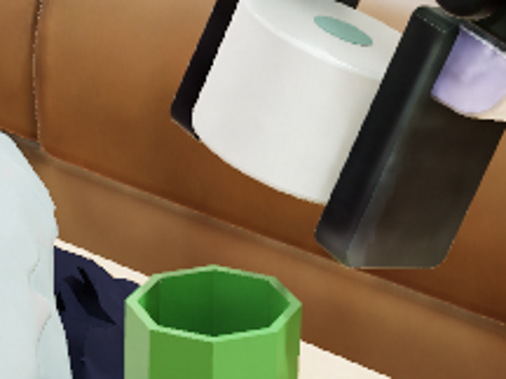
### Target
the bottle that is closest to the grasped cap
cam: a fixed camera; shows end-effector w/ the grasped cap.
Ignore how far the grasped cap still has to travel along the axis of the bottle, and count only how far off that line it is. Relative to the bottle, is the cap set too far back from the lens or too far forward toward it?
Too far back from the lens, 10.5 mm.
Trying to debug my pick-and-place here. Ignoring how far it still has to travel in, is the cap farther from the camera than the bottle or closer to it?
Farther
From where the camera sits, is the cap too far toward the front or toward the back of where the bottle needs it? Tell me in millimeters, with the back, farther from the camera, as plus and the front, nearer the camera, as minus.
+10.5 mm
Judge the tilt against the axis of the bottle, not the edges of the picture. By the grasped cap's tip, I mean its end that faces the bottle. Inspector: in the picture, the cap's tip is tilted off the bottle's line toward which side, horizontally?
Left
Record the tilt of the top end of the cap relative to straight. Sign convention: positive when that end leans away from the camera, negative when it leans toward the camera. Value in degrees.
2°
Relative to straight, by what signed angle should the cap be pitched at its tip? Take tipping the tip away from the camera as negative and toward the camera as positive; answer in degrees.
-2°
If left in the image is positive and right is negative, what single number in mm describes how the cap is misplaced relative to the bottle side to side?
-9.8 mm
